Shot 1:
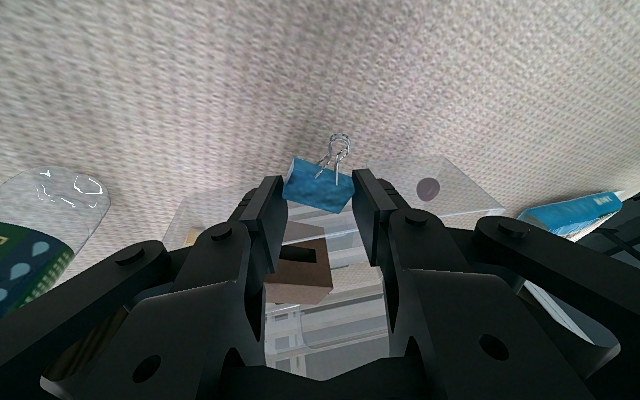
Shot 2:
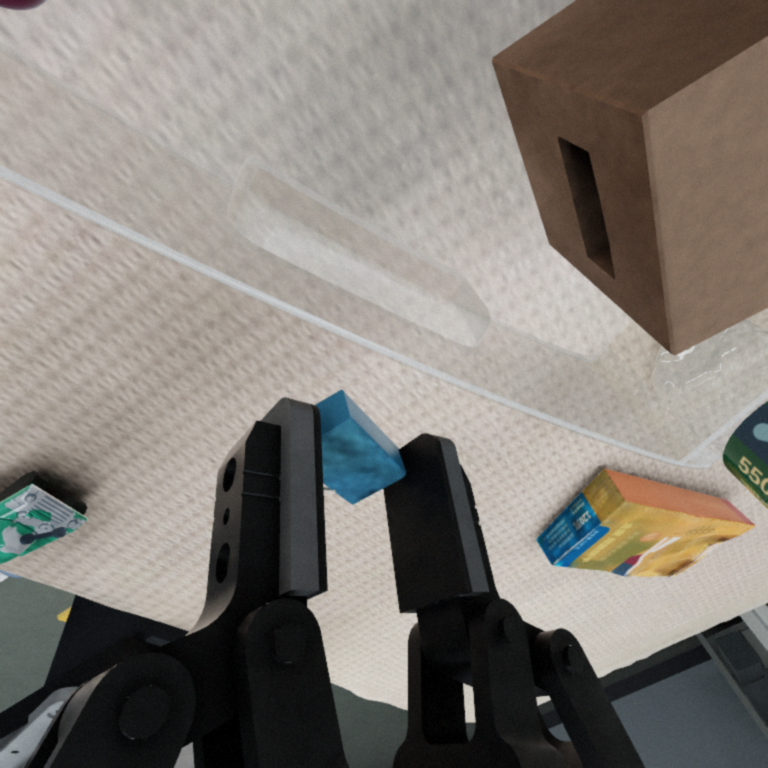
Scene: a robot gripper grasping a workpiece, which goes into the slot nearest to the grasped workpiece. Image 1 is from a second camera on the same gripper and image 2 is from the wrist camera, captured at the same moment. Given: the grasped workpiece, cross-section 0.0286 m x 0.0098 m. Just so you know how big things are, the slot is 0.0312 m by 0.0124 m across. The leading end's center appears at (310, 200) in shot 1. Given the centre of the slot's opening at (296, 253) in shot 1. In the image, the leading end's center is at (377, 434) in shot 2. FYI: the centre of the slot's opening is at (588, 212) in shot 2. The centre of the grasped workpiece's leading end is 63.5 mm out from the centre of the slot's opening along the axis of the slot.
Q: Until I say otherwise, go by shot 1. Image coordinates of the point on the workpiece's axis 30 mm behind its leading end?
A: (340, 147)
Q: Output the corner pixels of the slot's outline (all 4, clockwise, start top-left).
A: (276, 243), (315, 249), (316, 263), (275, 258)
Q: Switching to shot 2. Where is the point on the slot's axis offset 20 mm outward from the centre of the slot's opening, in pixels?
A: (502, 263)
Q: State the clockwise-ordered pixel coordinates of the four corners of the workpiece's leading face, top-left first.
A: (342, 388), (398, 446), (408, 475), (350, 418)
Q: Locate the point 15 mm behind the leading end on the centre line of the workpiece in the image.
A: (324, 463)
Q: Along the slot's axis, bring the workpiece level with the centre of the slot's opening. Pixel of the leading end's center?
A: (632, 294)
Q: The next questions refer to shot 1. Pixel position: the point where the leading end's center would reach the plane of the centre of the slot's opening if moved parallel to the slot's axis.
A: (274, 266)
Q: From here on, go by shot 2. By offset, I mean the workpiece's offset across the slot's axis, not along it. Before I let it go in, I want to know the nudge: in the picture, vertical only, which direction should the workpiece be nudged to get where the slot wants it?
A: Up
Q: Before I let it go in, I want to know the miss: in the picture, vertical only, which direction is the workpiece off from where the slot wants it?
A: Down
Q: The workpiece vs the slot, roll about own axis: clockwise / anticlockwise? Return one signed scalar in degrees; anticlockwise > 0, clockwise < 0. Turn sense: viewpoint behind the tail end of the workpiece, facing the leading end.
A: -3.7
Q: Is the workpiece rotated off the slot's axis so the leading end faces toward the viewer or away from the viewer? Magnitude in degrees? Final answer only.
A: Away, 0.5°
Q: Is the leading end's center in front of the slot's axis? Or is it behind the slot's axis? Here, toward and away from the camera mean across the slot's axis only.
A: Behind
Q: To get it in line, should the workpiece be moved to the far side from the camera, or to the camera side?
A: To the camera side, 1.5 mm.
